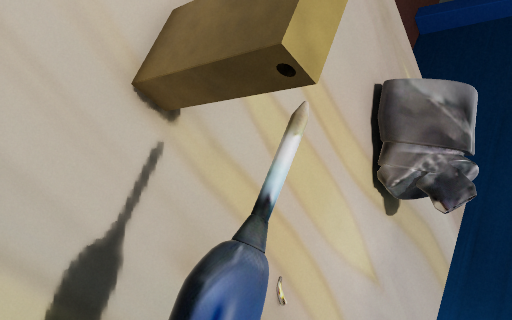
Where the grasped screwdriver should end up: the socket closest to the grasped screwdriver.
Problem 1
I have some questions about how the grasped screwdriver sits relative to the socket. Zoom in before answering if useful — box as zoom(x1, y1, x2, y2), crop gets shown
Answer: zoom(250, 30, 410, 190)
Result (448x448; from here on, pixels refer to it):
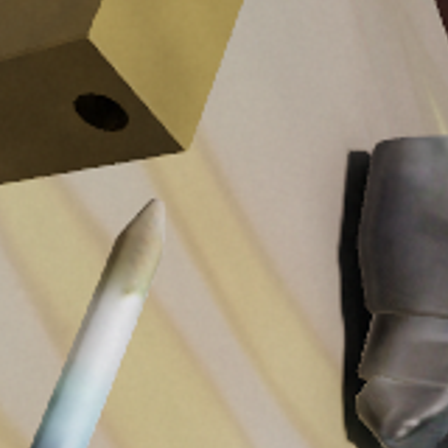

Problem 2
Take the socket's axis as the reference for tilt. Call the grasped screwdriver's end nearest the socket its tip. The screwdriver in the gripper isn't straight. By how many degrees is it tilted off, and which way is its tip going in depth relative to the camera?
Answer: 3°, tip toward the camera

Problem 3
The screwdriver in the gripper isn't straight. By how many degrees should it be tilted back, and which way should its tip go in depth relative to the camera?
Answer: 3°, tip away from the camera

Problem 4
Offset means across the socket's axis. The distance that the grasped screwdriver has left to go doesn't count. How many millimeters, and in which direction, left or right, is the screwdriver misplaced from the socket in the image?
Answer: 9.8 mm, right

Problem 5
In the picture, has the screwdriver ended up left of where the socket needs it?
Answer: No
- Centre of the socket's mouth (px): (101, 112)
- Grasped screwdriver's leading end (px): (157, 200)
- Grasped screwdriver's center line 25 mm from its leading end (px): (84, 394)
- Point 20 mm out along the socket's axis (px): (44, 253)
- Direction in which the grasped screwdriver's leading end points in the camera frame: [0.35, -0.88, 0.33]
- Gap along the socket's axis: 8.3 mm
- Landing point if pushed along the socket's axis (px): (179, 143)
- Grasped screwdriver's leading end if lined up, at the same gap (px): (78, 169)
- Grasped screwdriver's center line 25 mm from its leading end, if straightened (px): (87, 390)
